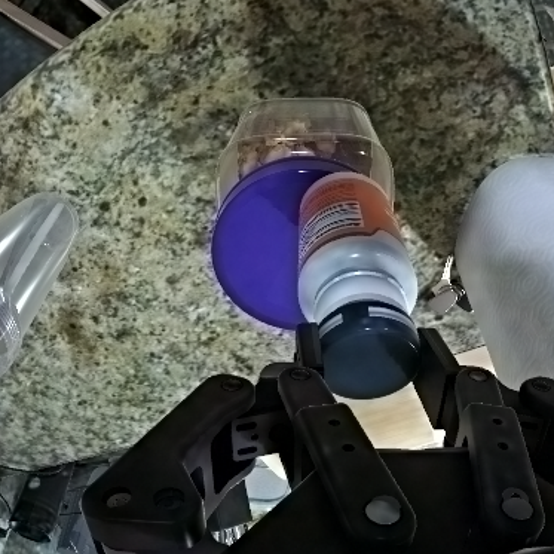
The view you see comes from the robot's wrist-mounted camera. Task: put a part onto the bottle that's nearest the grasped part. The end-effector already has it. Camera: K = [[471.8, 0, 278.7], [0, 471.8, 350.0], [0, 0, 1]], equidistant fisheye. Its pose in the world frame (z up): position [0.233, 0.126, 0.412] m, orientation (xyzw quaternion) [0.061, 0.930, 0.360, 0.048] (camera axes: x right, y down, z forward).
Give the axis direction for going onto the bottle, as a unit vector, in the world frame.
[0.00, 0.00, -1.00]

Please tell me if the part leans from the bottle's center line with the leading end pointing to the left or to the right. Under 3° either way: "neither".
neither

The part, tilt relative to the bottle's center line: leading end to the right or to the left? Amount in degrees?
left, 1°

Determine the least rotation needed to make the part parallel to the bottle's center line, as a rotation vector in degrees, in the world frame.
[5, 1, 0]

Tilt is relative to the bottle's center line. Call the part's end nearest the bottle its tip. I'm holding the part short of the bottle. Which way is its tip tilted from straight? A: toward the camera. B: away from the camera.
A

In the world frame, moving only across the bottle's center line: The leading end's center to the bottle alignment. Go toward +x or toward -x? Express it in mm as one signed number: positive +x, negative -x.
0.0
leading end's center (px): (364, 339)
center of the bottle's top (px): (364, 332)
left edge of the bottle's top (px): (316, 338)
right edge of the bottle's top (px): (411, 325)
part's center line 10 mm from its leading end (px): (367, 360)
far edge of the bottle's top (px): (368, 366)
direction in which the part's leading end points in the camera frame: [0.02, -0.73, 0.68]
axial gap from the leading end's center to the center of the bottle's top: 4.4 mm
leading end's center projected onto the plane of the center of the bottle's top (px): (363, 332)
